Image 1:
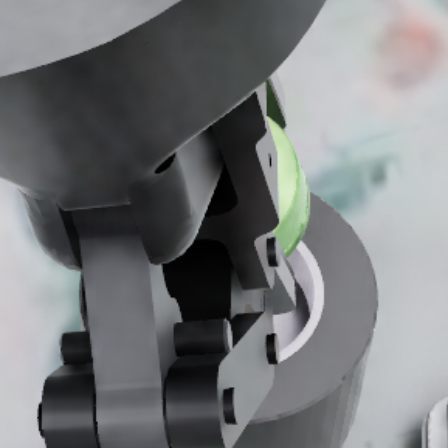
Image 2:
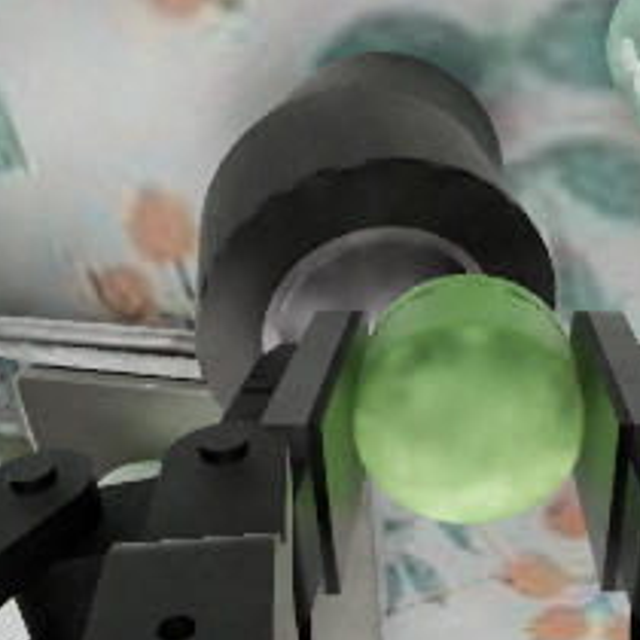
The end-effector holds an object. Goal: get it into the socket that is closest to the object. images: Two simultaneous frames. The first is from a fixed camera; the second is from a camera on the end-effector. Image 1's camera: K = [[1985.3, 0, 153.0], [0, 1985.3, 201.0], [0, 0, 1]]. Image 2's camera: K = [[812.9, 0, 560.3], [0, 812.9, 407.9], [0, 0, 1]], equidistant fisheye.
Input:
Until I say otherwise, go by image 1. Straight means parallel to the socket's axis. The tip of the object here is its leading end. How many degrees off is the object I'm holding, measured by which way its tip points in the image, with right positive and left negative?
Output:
9°
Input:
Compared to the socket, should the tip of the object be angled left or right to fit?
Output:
Left.
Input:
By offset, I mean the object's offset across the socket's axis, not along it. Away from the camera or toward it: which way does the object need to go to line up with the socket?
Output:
toward
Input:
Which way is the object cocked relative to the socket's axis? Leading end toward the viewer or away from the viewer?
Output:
away
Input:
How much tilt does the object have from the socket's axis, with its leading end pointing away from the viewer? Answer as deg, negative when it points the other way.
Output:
16
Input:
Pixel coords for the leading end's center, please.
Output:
[229, 206]
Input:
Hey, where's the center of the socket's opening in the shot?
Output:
[228, 289]
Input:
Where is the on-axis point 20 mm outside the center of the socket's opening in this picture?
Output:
[233, 232]
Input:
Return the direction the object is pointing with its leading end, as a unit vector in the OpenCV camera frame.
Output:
[0.17, 0.32, 0.93]
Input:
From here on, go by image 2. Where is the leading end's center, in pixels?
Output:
[468, 373]
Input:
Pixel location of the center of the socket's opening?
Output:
[381, 333]
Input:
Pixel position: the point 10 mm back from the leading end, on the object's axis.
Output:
[469, 407]
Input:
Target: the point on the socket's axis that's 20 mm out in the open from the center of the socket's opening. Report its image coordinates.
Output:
[406, 416]
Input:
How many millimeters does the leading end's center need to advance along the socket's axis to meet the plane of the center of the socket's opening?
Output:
13 mm
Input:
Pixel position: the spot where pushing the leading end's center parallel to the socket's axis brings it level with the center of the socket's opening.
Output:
[447, 325]
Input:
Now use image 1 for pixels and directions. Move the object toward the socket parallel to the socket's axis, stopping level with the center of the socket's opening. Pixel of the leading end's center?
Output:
[226, 243]
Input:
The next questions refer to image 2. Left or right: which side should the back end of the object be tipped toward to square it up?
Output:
Right
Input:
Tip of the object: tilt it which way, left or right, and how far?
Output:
11° to the left
